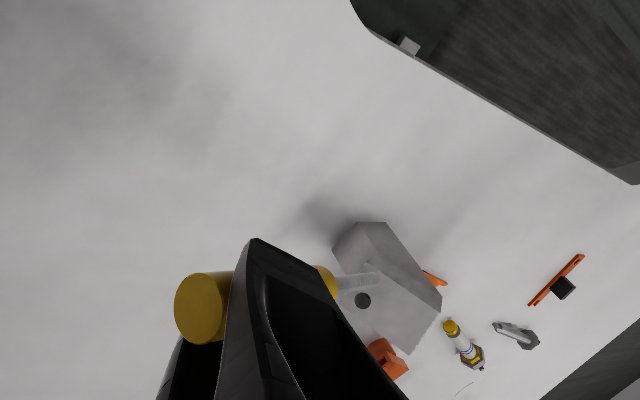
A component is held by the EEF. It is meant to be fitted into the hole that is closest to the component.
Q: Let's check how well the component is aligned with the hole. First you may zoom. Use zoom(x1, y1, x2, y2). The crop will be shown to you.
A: zoom(300, 220, 420, 340)
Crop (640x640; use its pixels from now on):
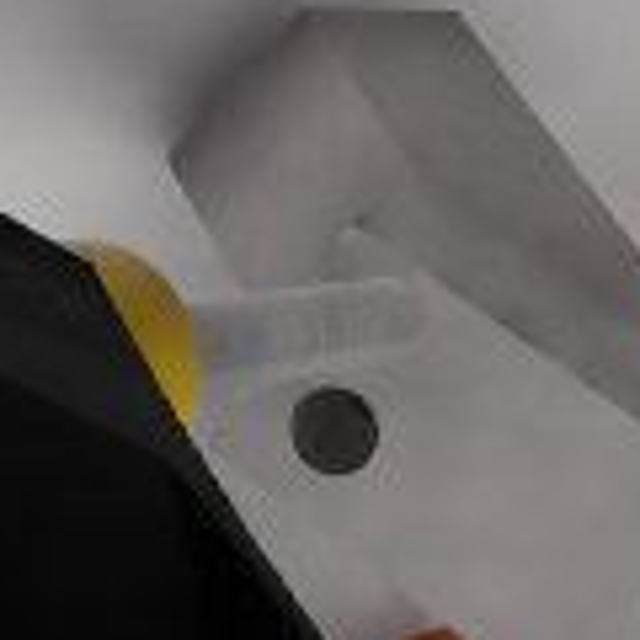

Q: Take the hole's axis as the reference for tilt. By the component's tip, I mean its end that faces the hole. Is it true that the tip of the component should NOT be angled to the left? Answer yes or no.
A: no

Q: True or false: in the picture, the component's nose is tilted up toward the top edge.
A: False

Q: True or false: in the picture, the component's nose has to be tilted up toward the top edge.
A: True

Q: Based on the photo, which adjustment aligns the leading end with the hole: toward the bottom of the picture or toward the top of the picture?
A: down

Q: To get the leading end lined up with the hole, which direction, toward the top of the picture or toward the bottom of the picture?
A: down
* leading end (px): x=421, y=313
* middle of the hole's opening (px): x=334, y=431
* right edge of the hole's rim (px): x=378, y=434
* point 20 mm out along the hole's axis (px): x=280, y=486
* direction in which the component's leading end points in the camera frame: [0.50, 0.10, 0.86]
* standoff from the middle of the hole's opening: 11.7 mm
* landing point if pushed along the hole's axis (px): x=444, y=290
